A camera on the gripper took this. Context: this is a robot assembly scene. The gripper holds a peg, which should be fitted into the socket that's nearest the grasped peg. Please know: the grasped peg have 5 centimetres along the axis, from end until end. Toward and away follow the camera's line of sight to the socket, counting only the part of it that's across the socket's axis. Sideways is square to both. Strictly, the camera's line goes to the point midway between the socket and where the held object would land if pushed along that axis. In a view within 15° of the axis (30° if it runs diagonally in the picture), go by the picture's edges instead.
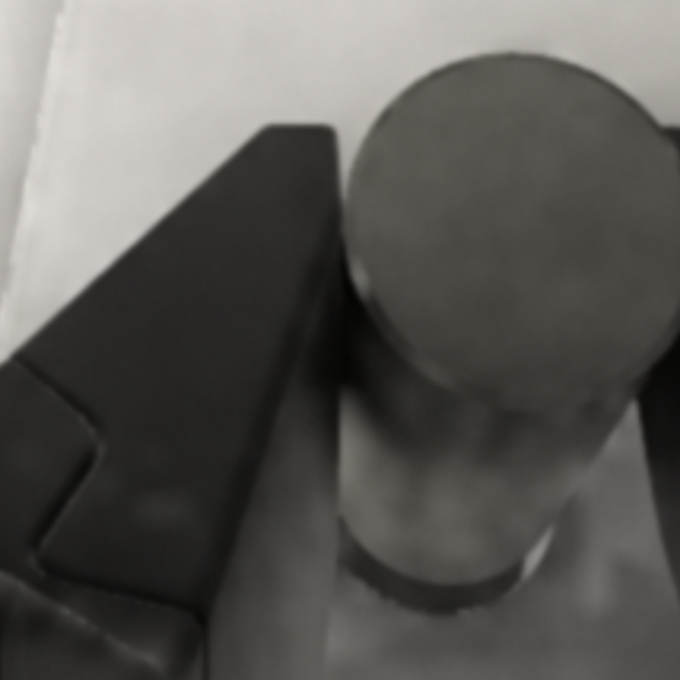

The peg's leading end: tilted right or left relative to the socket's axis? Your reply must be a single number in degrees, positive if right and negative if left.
1
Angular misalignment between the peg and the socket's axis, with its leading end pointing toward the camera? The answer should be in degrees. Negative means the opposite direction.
-7
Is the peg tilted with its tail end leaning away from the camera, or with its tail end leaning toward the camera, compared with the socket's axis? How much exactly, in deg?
7° toward
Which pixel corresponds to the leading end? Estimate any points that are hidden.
(445, 451)
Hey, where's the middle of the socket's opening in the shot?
(436, 478)
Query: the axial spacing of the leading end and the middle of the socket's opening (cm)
0.60
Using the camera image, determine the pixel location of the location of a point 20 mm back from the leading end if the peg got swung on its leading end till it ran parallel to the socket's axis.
(490, 341)
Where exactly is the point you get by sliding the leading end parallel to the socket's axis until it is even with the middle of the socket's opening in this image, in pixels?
(433, 479)
